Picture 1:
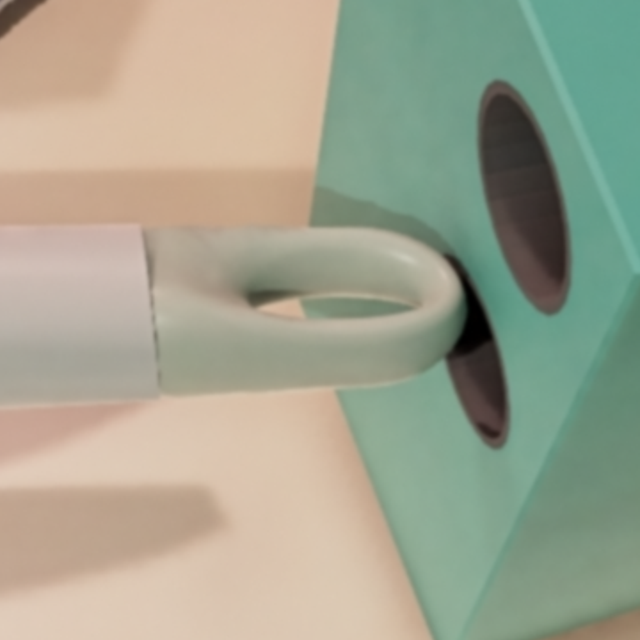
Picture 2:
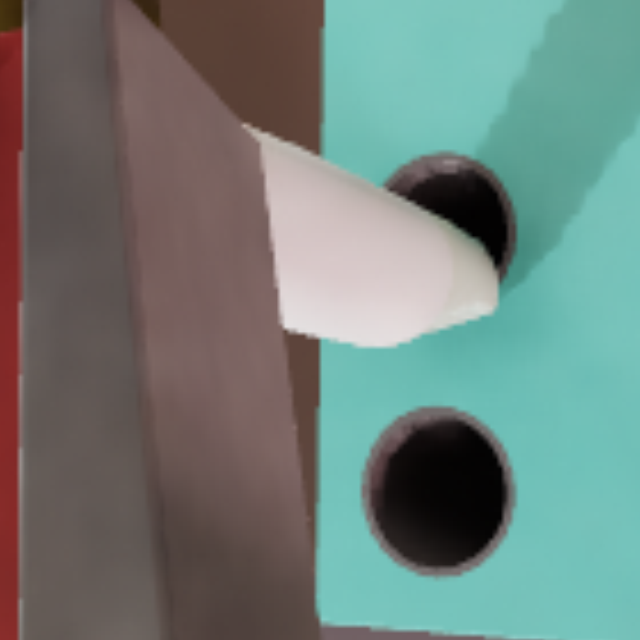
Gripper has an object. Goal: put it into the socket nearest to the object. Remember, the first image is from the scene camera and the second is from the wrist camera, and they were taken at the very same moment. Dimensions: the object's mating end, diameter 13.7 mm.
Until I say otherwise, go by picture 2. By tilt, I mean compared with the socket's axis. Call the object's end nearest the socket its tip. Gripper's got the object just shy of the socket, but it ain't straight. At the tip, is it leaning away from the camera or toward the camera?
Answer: Away
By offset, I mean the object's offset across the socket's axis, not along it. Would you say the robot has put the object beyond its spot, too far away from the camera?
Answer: No
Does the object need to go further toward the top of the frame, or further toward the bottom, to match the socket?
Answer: Further toward the top
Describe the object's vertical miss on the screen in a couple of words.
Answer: Too far down
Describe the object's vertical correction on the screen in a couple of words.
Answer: Move it up
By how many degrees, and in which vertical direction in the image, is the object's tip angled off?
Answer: 3.0° down
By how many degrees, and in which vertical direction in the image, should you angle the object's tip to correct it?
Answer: 3.0° up
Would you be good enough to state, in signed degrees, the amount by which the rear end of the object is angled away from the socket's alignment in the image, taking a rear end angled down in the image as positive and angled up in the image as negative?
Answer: -3.0°
